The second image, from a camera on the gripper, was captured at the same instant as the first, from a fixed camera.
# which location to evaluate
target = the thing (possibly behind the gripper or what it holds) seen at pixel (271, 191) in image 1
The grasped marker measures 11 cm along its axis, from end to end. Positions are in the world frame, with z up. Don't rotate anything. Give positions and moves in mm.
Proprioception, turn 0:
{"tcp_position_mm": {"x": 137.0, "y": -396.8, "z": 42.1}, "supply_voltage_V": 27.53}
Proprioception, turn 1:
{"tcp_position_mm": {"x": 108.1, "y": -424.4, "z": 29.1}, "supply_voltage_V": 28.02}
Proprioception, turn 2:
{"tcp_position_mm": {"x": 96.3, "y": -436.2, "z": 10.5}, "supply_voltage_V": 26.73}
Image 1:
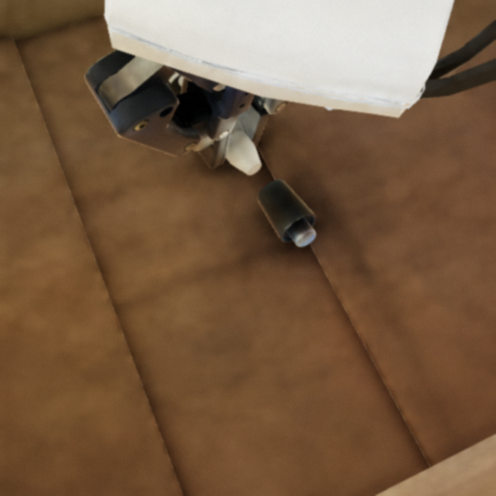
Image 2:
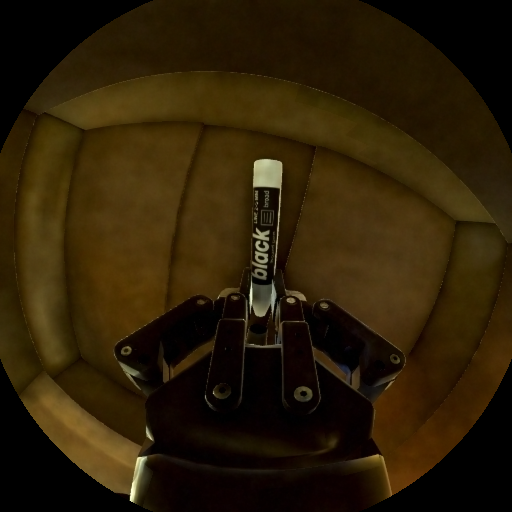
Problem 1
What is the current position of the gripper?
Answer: {"x": 96.3, "y": -436.2, "z": 10.5}
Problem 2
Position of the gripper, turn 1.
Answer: {"x": 108.1, "y": -424.4, "z": 29.1}
